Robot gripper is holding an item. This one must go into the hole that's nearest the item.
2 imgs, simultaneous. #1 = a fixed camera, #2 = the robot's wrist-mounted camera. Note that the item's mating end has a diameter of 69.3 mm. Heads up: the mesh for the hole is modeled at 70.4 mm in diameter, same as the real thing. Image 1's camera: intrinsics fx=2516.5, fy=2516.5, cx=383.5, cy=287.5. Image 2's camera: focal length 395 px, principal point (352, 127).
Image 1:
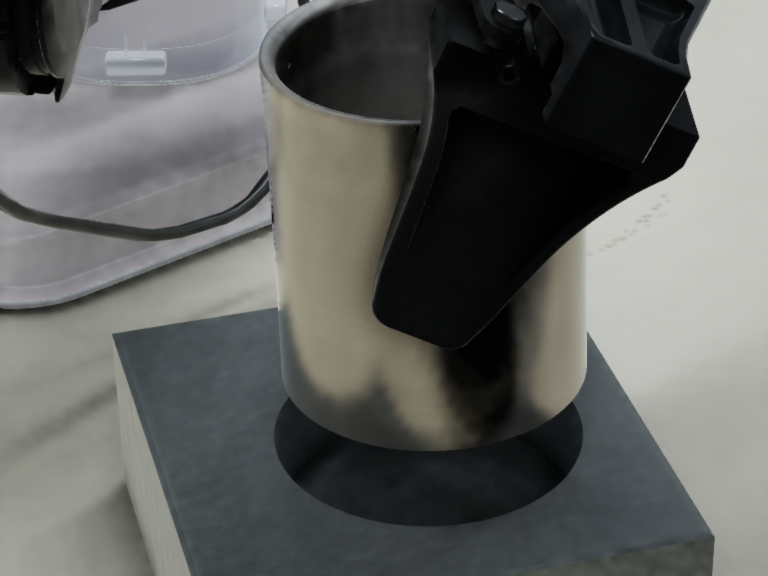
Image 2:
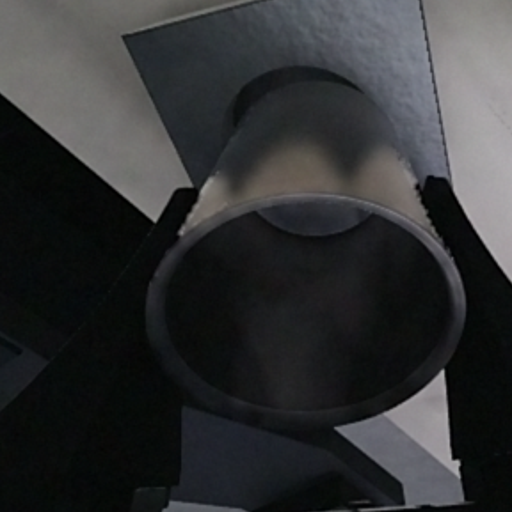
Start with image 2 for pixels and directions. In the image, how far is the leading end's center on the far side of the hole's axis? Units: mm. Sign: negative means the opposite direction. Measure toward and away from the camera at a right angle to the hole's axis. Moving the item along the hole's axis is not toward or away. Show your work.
Image 2: leading end at (316, 163), hole at (303, 144)
Image 1: leading end at (434, 363), hole at (428, 430)
Let g be the gap along the axis, d the offset away from image 2's camera, and s the offset to the right in image 2
s ≈ 6.6 mm
In image 2 it looks 6.6 mm out along the axis: 0.44 g + 0.9 d - 0.04 s = 6.6
In image 1 it looks 15.4 mm out along the axis: 0.81 g - 0.07 d + 0.58 s = 15.4
Solving: g = 14.3 mm, d = 0.6 mm
=> 0.6
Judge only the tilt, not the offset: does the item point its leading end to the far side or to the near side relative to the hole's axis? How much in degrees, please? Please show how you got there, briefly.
If it were straight, the item would be seen about 29° from end-on
It's seen about 27° from end-on
Its rear end leans 29 - 27 = 2° to the near side, so its leading end points to the far side
=> Far side, 2°
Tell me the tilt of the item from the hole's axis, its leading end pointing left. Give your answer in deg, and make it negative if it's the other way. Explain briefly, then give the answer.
Leading end at (316, 163)
50 mm back along its center line: (313, 242)
If it were straight, that would be at (309, 245)
The difference has a component of 3.3 px right
At about 3.46 px/mm, that's 3.3 / 3.46 = 1.0 mm
Its rear end leans asin(1.0 / 50) = 1° that way, so its leading end points left
=> 1
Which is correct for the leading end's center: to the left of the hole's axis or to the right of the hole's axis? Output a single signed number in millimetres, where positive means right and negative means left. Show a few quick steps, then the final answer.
Leading end at (316, 163), hole at (303, 144)
Gap along the axis ≈ 14.3 mm
Pushed straight in, it lands at (317, 147)
Its miss has a component of 15.2 px right
Scale that way ≈ 2.29 px/mm
Offset = 15.2 / 2.29 = 6.6 mm
=> 6.6
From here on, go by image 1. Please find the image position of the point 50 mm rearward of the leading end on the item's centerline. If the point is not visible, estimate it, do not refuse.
(427, 170)
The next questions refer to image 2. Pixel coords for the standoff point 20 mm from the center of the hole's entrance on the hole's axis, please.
(299, 166)
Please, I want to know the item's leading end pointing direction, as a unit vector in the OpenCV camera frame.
[-0.06, -0.38, 0.92]
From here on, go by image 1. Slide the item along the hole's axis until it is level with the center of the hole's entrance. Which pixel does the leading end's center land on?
(434, 414)
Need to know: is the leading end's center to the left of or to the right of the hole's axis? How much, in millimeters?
Right, 1.4 mm
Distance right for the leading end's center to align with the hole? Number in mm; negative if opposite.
-1.4
